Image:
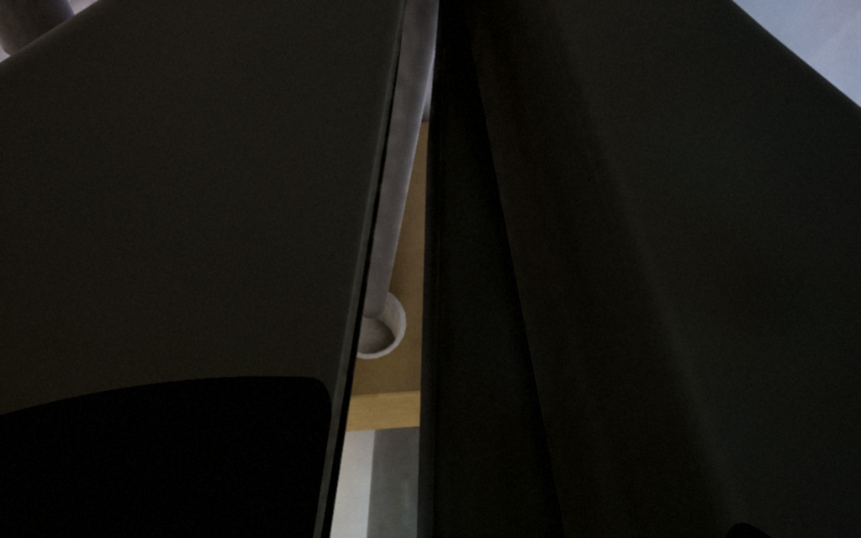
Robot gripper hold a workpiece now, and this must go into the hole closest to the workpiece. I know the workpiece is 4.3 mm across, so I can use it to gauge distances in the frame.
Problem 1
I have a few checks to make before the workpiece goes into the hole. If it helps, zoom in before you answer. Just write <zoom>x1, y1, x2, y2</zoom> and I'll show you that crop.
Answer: <zoom>280, 190, 460, 370</zoom>
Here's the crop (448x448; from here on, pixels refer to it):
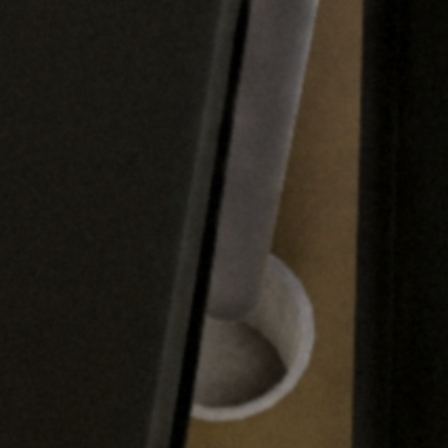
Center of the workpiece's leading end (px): (225, 285)
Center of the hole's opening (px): (217, 327)
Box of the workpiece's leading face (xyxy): [187, 251, 262, 320]
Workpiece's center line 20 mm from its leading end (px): (247, 142)
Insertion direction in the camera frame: [-0.10, 0.38, 0.92]
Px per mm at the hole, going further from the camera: 16.1
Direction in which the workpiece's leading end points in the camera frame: [-0.11, 0.40, 0.91]
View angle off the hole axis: 19.3 degrees
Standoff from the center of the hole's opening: 0.9 mm
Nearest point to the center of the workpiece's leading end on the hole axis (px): (218, 322)

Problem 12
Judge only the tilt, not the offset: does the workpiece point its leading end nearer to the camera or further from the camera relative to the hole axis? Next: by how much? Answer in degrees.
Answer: 1.3 degrees nearer

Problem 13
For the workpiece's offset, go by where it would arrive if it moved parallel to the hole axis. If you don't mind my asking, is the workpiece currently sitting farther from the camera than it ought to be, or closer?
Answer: farther

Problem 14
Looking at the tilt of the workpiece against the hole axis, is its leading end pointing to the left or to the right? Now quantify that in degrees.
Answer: 1.0 degrees left
